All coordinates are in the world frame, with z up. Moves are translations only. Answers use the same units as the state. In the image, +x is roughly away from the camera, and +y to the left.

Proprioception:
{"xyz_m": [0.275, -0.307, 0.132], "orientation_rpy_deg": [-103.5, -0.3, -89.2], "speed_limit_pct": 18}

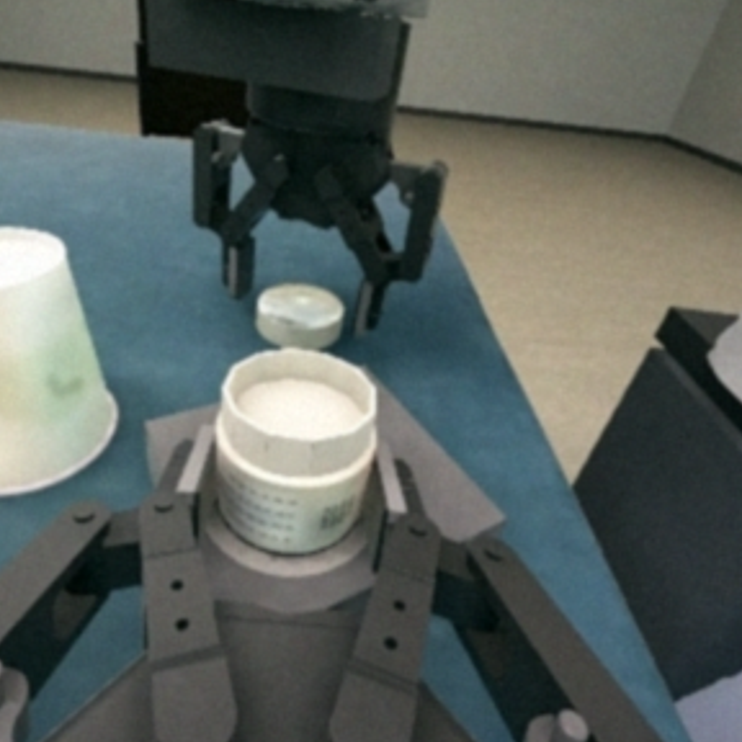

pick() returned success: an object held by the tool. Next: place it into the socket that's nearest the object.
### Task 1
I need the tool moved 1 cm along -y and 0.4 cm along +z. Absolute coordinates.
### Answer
[0.275, -0.317, 0.136]
